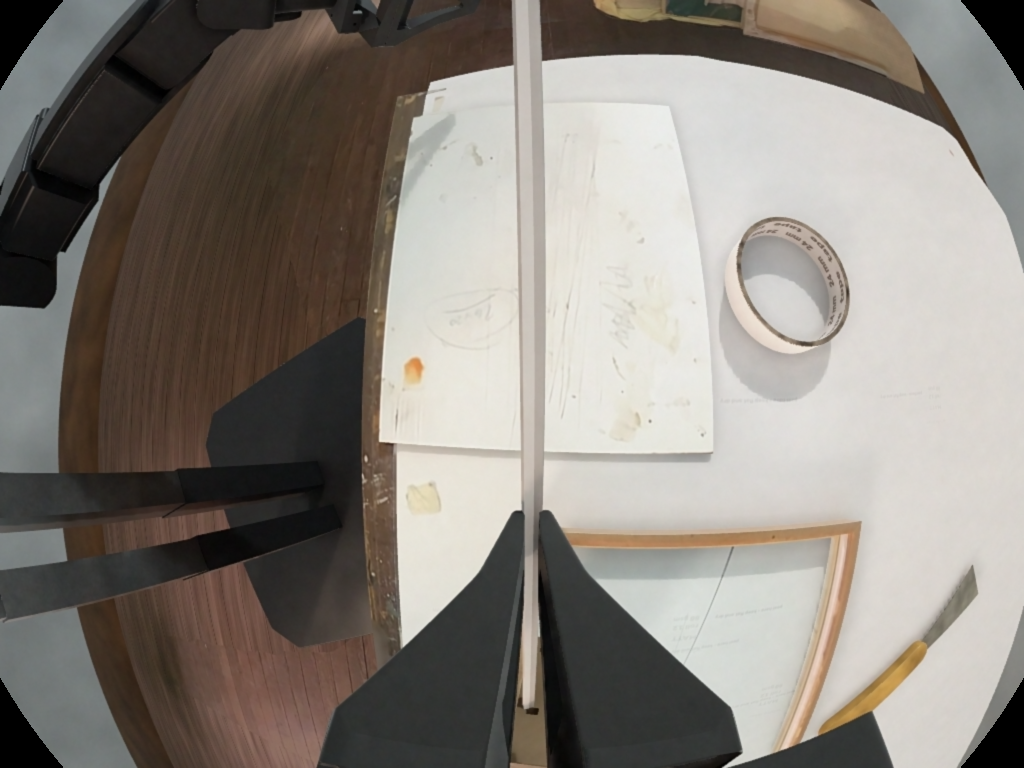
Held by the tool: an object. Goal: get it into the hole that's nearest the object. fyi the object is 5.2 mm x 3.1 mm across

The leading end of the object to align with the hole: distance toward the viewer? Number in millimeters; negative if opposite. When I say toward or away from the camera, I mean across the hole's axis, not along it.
3

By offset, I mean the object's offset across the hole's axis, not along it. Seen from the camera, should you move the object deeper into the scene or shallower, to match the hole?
Shallower

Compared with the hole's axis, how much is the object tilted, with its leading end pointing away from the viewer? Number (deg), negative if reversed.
-1

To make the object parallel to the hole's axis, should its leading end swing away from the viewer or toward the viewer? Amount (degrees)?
Away, 1 deg

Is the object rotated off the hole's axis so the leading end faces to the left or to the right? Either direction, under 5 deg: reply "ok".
ok

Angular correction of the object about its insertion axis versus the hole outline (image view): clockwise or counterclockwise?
clockwise

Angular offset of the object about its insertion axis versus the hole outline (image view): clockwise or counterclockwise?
counterclockwise

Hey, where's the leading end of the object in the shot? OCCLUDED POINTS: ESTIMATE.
(528, 705)

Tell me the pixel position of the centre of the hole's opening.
(532, 711)

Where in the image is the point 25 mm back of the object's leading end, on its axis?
(529, 686)

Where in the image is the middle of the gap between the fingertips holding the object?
(531, 526)

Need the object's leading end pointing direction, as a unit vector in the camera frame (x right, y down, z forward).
[0.02, 0.92, 0.39]

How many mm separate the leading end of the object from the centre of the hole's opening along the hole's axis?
0 mm

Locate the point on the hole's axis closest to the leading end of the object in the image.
(532, 711)

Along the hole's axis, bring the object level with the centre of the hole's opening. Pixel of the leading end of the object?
(528, 705)

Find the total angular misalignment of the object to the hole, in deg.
1 deg
